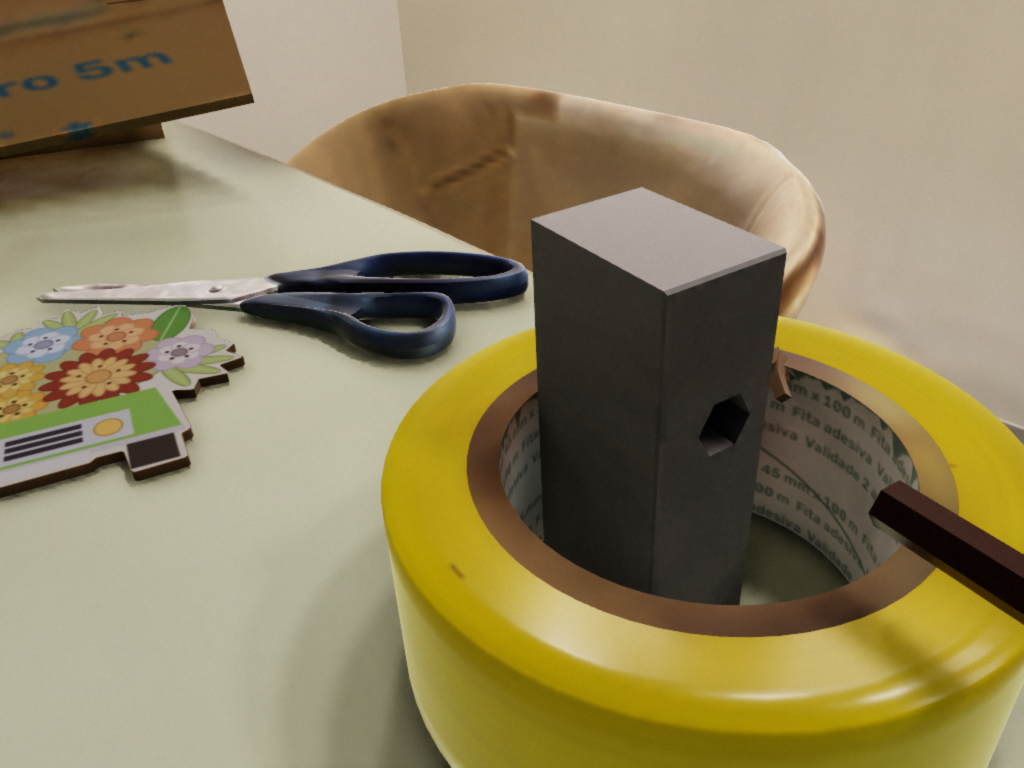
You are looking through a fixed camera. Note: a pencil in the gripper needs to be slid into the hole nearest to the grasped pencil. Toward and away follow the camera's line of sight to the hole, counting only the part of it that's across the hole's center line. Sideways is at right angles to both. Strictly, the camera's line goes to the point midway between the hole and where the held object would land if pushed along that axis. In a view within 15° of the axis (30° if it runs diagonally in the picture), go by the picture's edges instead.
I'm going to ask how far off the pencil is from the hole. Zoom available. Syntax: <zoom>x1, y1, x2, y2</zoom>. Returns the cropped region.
<zoom>464, 150, 1024, 710</zoom>
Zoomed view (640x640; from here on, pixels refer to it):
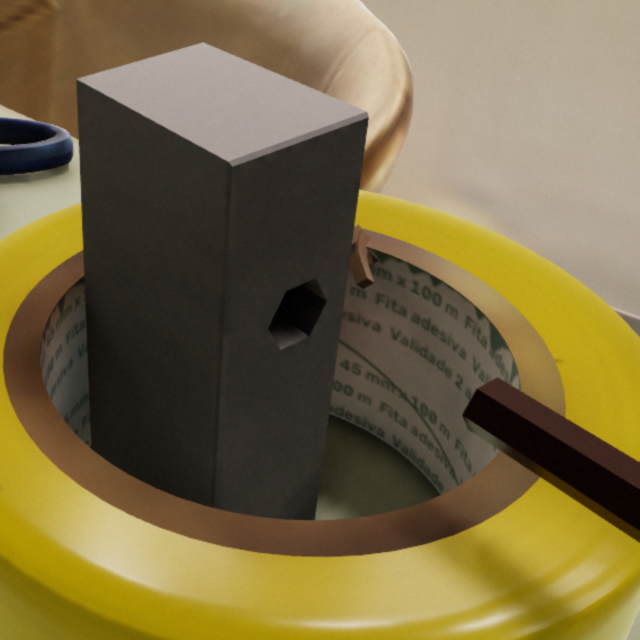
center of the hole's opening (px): (298, 314)
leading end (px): (482, 403)
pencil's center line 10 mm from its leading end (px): (553, 448)
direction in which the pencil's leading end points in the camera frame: [-0.52, -0.43, 0.74]
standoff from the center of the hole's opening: 31.9 mm
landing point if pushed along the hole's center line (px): (300, 287)
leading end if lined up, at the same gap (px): (475, 432)
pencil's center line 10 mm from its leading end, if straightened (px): (554, 448)

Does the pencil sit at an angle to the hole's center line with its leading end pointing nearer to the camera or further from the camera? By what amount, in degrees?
1.2 degrees further

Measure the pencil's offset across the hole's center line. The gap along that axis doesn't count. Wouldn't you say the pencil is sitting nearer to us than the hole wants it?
Yes

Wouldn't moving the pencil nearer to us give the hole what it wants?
No

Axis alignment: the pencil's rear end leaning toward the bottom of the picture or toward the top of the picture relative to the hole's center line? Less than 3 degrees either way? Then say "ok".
ok
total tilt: 1.2 degrees
